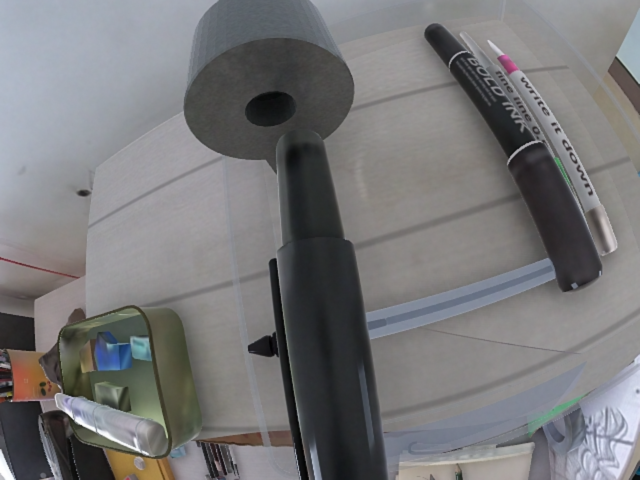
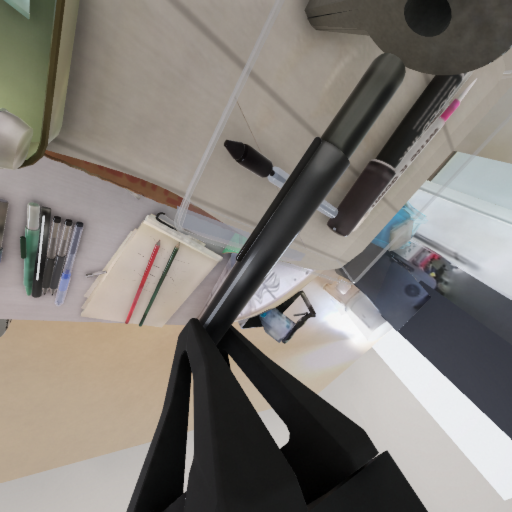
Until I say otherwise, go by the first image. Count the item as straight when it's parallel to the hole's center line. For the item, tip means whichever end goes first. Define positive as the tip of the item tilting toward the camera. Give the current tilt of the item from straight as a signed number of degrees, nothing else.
-2.3
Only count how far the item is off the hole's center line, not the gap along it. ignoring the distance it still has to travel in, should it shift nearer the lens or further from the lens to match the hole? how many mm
nearer the lens, 4 mm
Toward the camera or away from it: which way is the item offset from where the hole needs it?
Away
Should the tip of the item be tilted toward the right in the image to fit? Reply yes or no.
no
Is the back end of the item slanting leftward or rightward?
It slants leftward.
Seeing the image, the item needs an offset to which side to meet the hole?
The left
